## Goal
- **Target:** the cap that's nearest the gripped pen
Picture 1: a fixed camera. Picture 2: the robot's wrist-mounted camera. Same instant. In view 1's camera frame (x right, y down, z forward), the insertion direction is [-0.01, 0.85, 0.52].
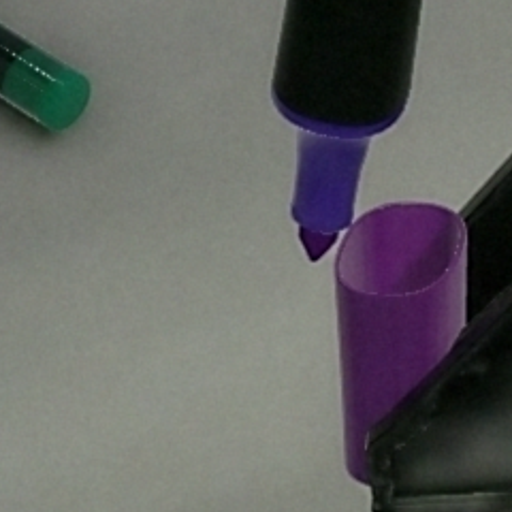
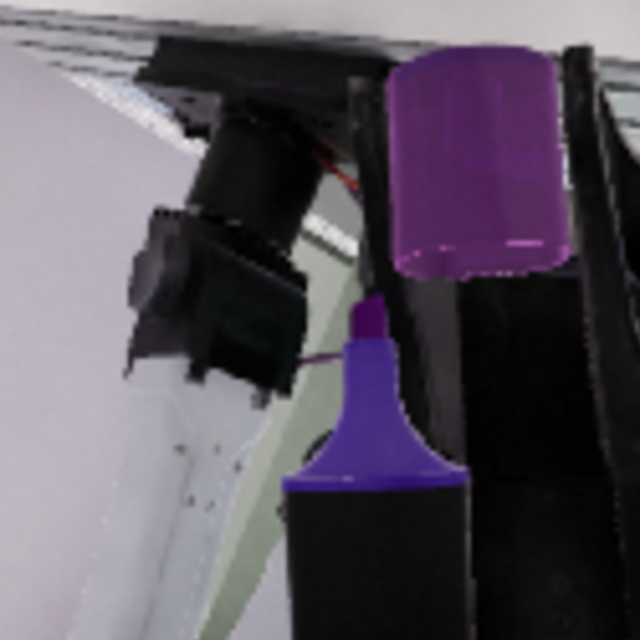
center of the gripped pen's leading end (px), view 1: (313, 262)
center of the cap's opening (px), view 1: (400, 247)
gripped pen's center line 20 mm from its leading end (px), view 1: (335, 125)
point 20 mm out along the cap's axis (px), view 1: (396, 110)
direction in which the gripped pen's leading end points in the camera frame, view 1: [-0.18, 0.82, 0.55]
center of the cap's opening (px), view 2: (482, 261)
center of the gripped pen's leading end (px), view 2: (367, 294)
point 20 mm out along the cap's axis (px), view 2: (489, 390)
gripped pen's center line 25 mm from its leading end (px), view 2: (375, 466)
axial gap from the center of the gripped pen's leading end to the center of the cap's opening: 6.2 mm
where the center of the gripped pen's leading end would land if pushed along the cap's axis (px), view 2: (365, 252)
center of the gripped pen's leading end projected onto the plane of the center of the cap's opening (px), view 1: (315, 305)

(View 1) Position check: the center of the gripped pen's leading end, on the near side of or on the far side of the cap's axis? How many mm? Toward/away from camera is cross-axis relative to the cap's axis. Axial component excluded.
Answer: 15.1 mm to the near side

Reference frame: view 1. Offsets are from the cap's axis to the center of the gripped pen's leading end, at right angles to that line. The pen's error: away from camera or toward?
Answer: Toward the camera.

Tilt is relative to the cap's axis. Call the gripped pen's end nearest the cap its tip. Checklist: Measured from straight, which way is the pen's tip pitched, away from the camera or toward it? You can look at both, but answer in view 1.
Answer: The tip is pitched 3.1° away from the camera.

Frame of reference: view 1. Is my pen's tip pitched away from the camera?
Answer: Yes.

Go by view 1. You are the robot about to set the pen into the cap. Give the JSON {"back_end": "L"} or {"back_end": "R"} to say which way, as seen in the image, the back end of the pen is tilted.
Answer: {"back_end": "R"}

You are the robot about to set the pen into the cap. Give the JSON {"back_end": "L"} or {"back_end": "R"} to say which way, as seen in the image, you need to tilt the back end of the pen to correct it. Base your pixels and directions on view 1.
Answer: {"back_end": "L"}

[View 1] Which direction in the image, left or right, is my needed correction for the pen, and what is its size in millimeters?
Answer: Right, 11.3 mm

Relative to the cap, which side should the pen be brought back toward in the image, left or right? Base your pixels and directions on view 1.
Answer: Right
